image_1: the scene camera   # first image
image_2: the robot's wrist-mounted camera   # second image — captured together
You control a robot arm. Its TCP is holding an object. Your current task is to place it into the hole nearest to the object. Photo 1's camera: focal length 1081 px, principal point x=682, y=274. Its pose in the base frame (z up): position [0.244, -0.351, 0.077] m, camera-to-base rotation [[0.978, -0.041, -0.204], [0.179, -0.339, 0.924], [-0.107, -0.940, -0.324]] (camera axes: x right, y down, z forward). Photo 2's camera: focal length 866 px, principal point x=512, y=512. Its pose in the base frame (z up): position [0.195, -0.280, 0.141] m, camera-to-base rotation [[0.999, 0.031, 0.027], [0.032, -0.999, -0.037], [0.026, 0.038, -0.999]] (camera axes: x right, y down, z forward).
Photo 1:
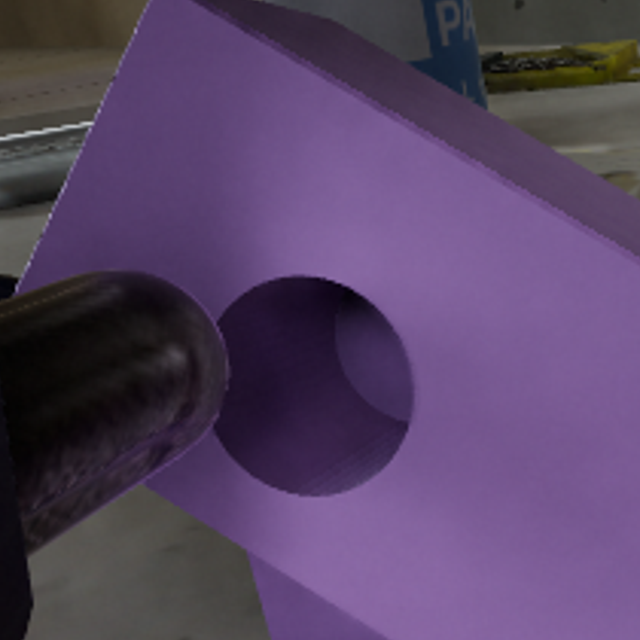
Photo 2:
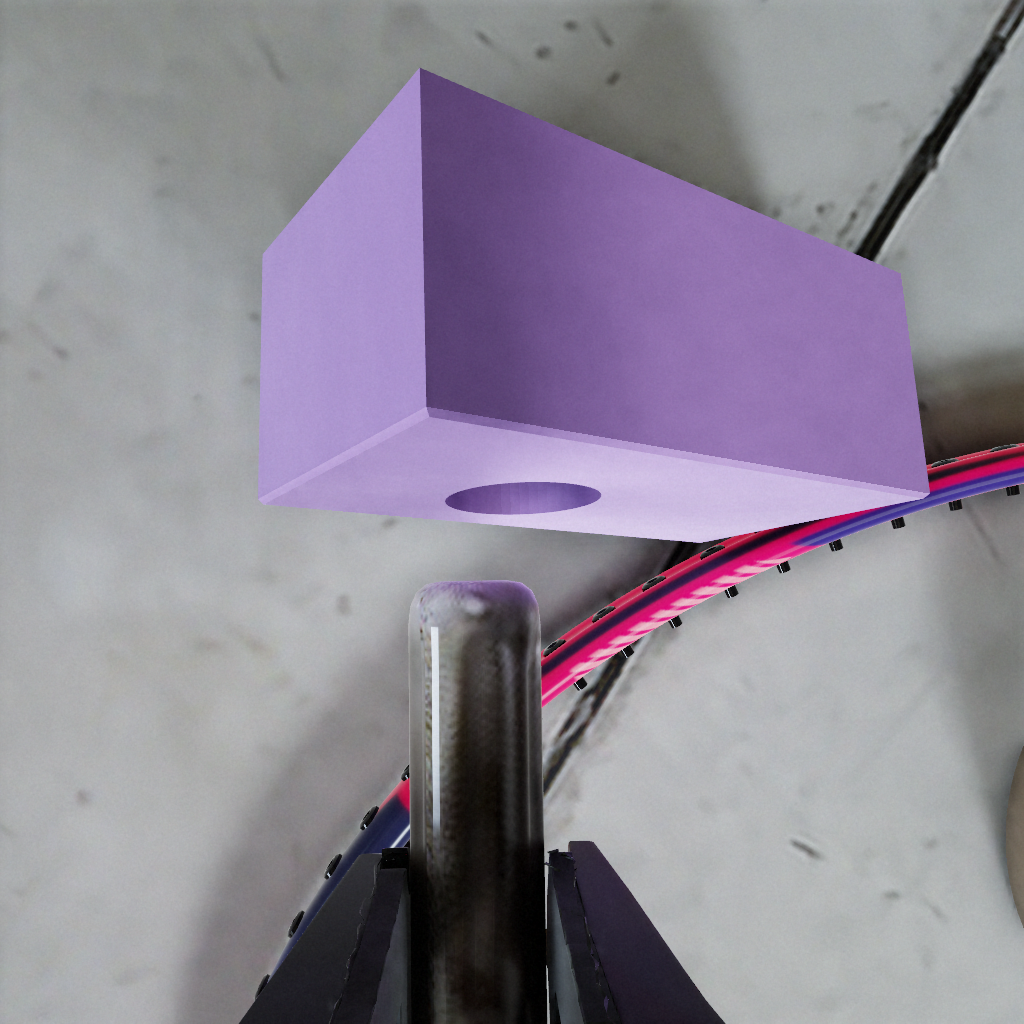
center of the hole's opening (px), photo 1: x=306, y=387
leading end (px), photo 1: x=156, y=353
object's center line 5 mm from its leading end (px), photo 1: x=108, y=377
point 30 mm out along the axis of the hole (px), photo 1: x=11, y=519
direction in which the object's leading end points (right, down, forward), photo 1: [0.14, -0.23, 0.96]
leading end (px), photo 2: x=474, y=580
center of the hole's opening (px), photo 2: x=523, y=499
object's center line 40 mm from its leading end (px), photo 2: x=479, y=986
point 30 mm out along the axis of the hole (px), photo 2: x=534, y=784
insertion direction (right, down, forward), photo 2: [-0.04, -0.98, 0.19]
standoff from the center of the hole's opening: 0.93 cm
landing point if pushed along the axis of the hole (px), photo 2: x=471, y=492
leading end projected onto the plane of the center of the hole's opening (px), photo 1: x=231, y=330

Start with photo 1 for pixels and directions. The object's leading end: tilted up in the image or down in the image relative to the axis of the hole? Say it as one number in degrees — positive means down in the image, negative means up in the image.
-6.5

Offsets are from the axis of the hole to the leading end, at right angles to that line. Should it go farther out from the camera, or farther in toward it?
Farther in toward the camera, 4.1 mm.

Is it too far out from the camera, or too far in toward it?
Too far out from the camera, 4.1 mm.

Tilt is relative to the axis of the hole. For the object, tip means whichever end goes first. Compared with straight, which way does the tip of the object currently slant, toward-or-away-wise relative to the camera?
Toward the camera

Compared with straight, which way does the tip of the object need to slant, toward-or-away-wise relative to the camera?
Away from the camera

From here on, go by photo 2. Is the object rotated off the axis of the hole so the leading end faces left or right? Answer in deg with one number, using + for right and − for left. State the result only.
1.2
